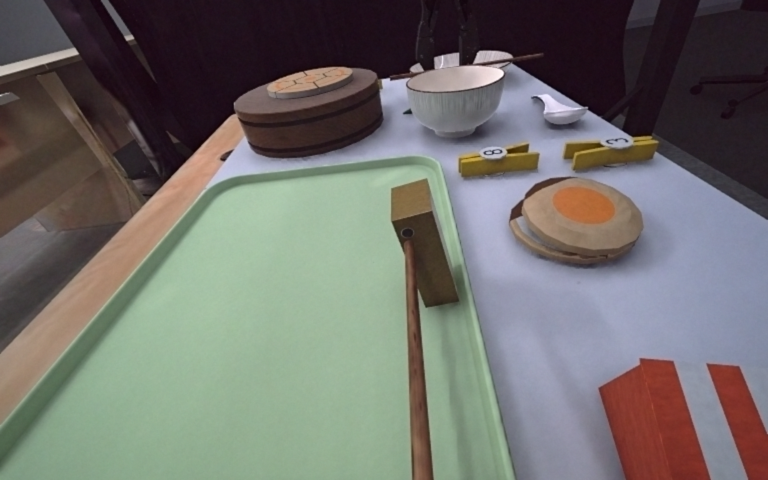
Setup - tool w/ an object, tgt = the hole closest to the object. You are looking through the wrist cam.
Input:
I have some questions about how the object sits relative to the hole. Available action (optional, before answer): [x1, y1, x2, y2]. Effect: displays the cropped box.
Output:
[350, 210, 450, 310]
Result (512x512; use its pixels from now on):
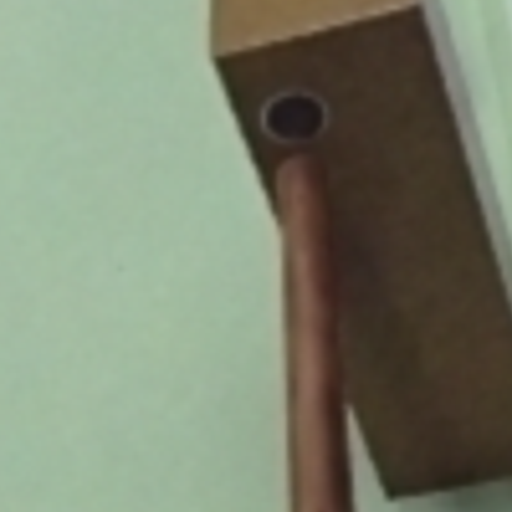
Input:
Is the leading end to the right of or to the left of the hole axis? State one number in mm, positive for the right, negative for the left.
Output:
0.5
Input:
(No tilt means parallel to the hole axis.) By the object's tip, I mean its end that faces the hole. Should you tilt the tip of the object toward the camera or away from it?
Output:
toward
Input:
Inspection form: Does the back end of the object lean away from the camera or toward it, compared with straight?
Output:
The back end leans 4° toward the camera.
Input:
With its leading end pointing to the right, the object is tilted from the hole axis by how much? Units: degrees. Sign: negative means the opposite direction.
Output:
0
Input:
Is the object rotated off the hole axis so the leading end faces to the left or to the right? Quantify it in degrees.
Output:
0 degrees
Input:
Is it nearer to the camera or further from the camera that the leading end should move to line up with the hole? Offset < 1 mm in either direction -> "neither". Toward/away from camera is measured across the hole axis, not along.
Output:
Nearer
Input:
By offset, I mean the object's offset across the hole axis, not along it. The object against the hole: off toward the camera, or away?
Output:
away
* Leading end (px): [302, 170]
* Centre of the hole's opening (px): [294, 117]
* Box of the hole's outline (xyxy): [265, 94, 324, 140]
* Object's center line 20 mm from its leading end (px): [309, 292]
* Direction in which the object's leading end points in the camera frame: [0.03, -0.57, 0.82]
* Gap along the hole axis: 1.5 mm
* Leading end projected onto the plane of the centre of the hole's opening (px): [302, 161]
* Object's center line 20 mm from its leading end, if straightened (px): [310, 302]
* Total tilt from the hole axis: 4 degrees
